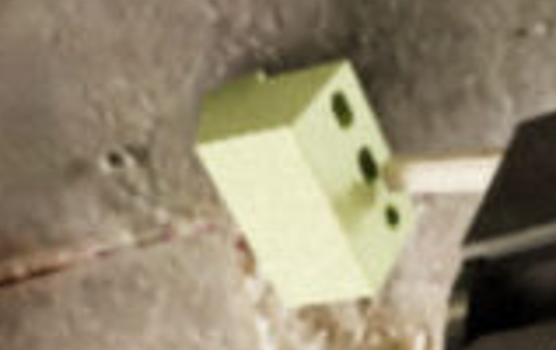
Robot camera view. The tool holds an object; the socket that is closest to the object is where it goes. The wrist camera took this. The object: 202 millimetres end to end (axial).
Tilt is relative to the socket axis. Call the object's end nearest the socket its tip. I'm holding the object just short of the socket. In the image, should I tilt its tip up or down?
Down
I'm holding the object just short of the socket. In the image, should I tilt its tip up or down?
Down
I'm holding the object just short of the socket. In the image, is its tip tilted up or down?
Up
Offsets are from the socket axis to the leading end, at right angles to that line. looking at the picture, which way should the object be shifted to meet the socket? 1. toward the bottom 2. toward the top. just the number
2
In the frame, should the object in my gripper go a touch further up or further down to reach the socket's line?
up
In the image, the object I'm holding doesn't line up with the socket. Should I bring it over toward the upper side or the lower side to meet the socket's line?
upper
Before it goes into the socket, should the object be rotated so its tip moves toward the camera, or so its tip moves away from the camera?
It should be rotated so its tip moves toward the camera.
